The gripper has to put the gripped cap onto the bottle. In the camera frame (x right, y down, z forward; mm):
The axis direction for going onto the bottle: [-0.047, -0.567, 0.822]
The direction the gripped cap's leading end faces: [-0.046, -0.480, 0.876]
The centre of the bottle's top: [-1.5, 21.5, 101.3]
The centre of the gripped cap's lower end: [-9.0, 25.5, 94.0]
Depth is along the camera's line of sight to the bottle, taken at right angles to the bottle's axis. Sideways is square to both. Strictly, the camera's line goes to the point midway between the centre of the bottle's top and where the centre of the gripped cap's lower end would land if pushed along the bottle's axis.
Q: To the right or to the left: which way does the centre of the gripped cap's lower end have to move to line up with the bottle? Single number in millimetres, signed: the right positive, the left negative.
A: 8

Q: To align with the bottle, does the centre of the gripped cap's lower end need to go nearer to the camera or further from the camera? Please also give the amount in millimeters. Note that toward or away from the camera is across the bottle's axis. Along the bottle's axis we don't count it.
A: Further, 1 mm

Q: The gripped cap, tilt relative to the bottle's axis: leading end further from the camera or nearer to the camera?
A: Further
